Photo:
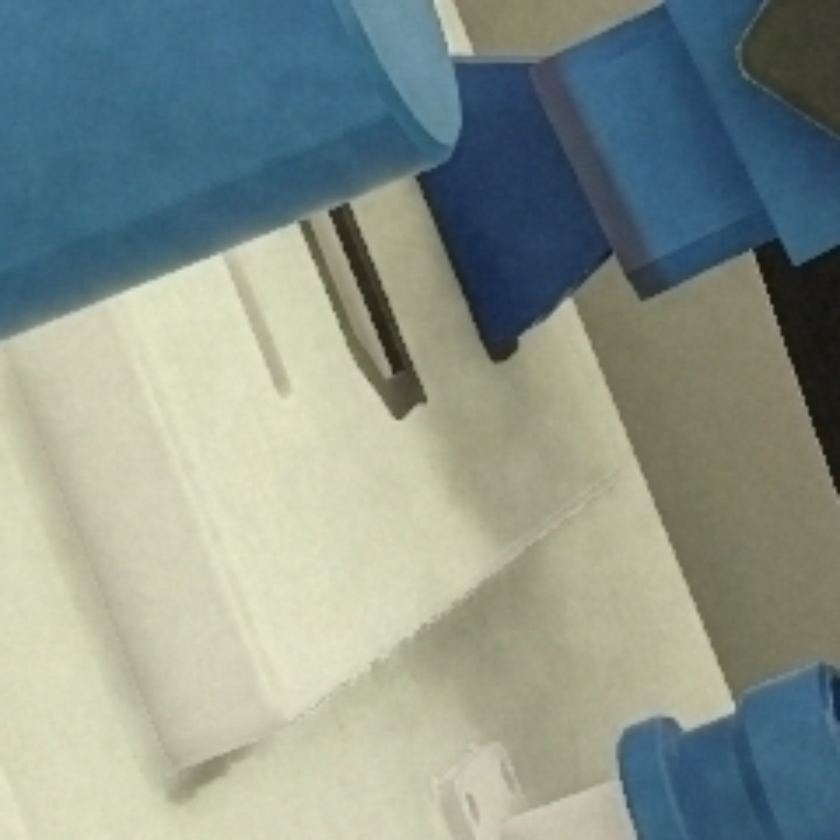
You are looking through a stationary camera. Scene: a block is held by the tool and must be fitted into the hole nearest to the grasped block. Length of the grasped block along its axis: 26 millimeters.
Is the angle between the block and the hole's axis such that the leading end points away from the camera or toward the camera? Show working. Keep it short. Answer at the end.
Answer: If it were straight, the block would be seen about 80° from end-on
It's seen about 84° from end-on
Its rear end leans 84 - 80 = 4° away from the camera, so its leading end points toward the camera
Answer: toward
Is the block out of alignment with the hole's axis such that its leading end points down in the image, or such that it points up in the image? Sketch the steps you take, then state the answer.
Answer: Leading end at [587, 184]
10 mm back along its center line: [724, 117]
If it were straight, that would be at [728, 128]
The difference has a component of 11.6 px up in the image
At about 15.4 px/mm, that's 11.6 / 15.4 = 0.8 mm
Its rear end leans asin(0.8 / 10) = 5° that way, so its leading end points down in the image
Answer: down
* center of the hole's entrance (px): [338, 247]
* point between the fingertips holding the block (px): [822, 112]
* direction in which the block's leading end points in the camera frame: [-0.88, 0.44, 0.16]
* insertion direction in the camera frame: [-0.90, 0.37, 0.24]
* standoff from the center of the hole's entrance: 17.1 mm
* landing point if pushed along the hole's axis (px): [350, 278]
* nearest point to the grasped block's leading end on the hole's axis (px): [575, 152]
